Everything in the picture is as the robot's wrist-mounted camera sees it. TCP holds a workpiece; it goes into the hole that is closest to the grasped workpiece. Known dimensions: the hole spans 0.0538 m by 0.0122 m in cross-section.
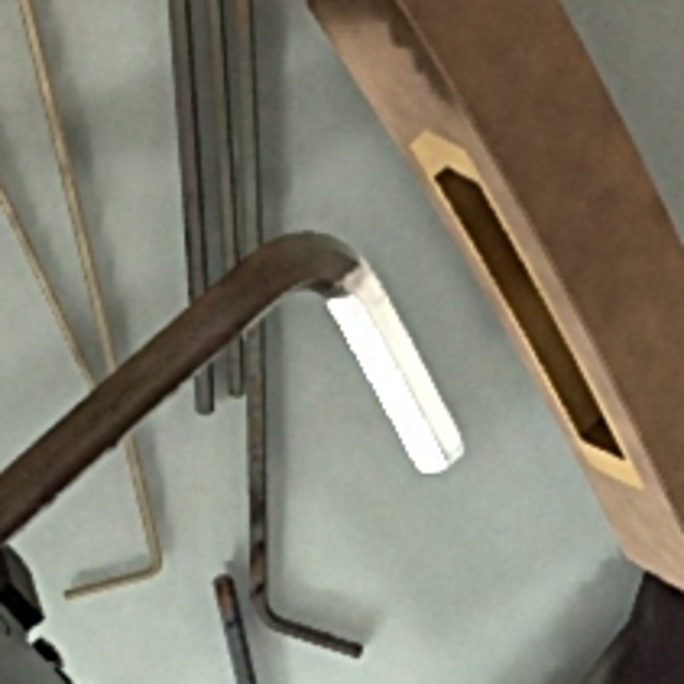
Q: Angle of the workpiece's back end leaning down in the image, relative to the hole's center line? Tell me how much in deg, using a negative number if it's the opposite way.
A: +2

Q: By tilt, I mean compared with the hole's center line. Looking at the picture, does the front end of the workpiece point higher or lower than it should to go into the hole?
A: higher

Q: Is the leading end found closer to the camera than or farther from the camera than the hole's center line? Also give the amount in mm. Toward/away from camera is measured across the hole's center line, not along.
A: 18 mm farther

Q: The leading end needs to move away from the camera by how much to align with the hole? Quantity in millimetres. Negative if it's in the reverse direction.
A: -18

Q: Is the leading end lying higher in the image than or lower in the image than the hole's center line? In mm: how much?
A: 13 mm higher

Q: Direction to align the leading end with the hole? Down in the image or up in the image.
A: Down

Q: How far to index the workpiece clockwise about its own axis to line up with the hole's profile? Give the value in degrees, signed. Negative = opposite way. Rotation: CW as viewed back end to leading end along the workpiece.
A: -1

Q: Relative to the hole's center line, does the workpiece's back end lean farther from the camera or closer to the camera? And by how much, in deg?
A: 4° closer

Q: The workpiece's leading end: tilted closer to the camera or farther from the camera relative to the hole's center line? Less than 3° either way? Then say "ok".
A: Farther

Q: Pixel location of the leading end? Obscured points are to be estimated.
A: (401, 319)

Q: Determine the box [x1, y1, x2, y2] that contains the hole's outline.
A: [435, 165, 623, 459]

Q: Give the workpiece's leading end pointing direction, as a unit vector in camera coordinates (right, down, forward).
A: [0.74, -0.67, 0.07]

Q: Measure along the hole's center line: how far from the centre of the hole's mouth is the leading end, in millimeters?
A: 11 mm

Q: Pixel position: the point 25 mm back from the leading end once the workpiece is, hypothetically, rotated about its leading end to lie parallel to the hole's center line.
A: (283, 418)

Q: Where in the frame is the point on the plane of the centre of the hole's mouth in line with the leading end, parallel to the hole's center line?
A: (448, 279)
